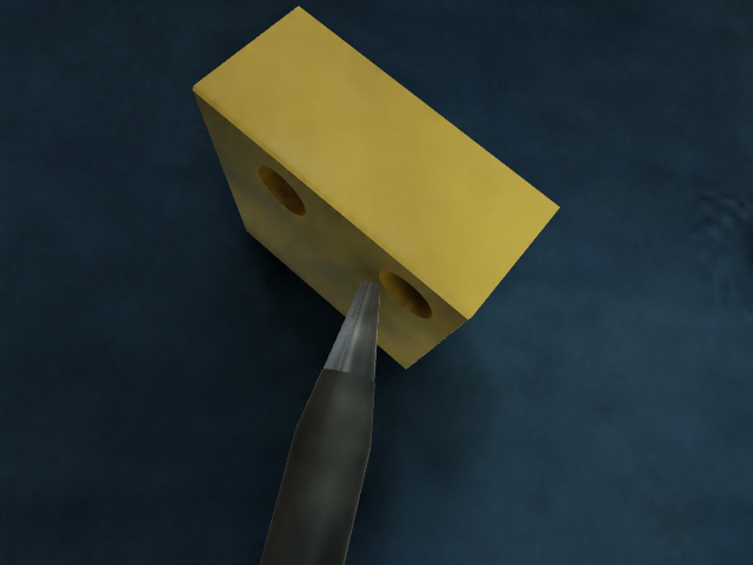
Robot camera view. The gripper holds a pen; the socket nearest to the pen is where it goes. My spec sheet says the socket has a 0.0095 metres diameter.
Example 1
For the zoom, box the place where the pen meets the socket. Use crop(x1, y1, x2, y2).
crop(180, 120, 520, 460)
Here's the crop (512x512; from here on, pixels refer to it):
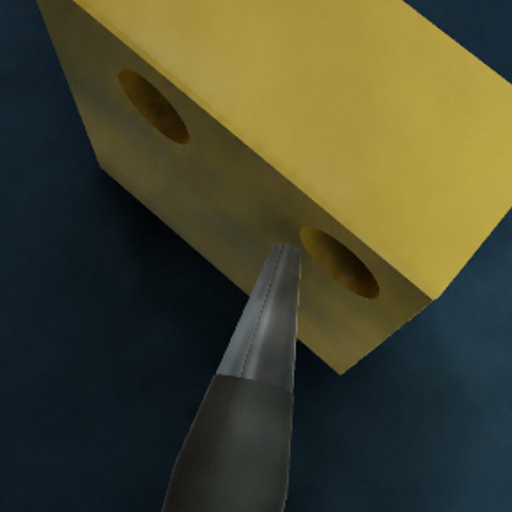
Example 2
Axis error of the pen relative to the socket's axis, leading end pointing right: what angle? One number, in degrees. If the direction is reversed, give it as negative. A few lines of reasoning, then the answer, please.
Leading end at (287, 248)
10 mm back along its center line: (261, 352)
If it were straight, that would be at (214, 327)
The difference has a component of 51.6 px right
At about 11.25 px/mm, that's 51.6 / 11.25 = 4.6 mm
Its rear end leans asin(4.6 / 10) = 27° that way, so its leading end points left
Answer: -27
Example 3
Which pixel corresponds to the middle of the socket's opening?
(338, 263)
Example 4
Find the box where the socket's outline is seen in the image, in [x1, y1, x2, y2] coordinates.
[299, 226, 379, 299]
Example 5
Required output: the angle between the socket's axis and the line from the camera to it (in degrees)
71
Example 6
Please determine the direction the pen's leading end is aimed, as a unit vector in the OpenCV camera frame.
[0.22, -0.92, 0.32]
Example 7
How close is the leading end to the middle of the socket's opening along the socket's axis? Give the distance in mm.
2.0 mm
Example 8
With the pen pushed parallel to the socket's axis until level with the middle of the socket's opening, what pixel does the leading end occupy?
(301, 233)
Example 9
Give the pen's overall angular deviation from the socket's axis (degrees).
27
